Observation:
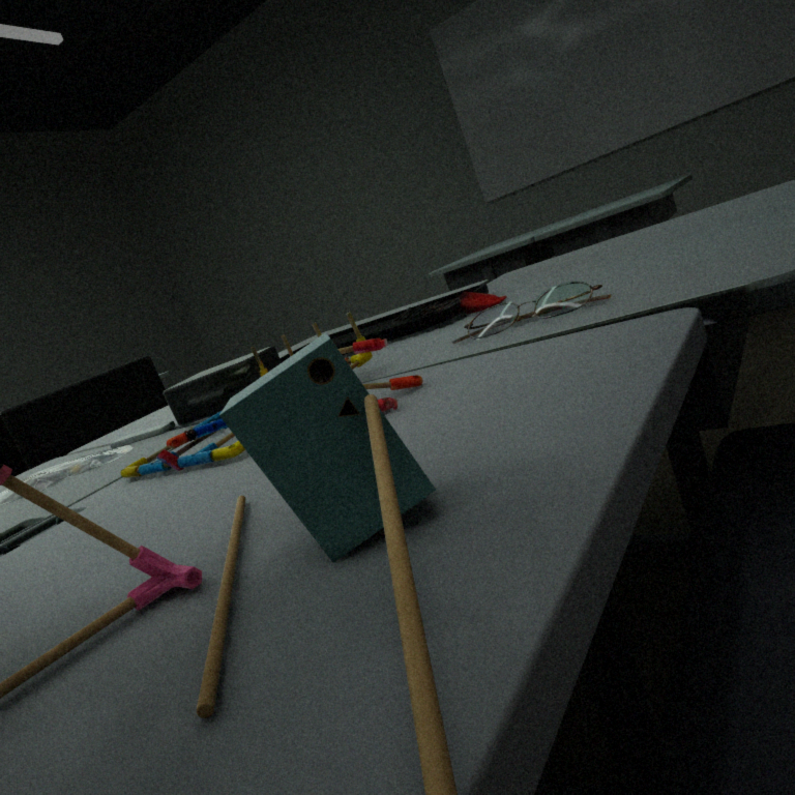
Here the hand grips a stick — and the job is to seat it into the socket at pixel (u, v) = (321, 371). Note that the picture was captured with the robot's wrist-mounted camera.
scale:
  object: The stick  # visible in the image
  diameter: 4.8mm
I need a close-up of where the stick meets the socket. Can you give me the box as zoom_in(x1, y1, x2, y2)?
zoom_in(270, 290, 460, 480)
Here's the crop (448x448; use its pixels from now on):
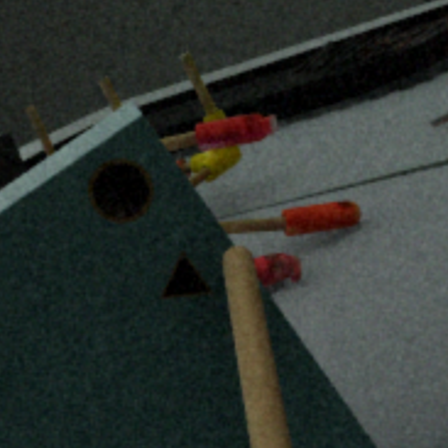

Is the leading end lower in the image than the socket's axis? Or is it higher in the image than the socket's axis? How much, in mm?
9.5 mm lower

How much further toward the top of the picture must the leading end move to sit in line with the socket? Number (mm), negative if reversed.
9.5

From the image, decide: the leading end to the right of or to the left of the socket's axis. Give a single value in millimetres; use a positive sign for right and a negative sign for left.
16.8

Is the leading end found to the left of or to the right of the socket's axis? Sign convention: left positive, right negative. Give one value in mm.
-16.8

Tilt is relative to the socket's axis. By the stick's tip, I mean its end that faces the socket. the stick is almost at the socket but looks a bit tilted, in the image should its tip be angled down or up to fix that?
its tip should be angled down.

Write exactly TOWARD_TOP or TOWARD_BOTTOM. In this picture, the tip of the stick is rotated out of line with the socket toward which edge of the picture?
TOWARD_TOP

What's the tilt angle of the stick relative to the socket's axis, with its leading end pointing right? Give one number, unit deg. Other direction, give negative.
2

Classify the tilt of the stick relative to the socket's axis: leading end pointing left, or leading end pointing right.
Right
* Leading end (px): [237, 259]
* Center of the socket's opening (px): [120, 190]
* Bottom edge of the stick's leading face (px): [237, 273]
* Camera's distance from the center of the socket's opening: 22.6 cm
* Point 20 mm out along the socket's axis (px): [126, 207]
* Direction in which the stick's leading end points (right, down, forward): [-0.12, -0.42, 0.90]
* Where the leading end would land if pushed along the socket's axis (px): [229, 248]
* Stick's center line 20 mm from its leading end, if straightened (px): [255, 282]
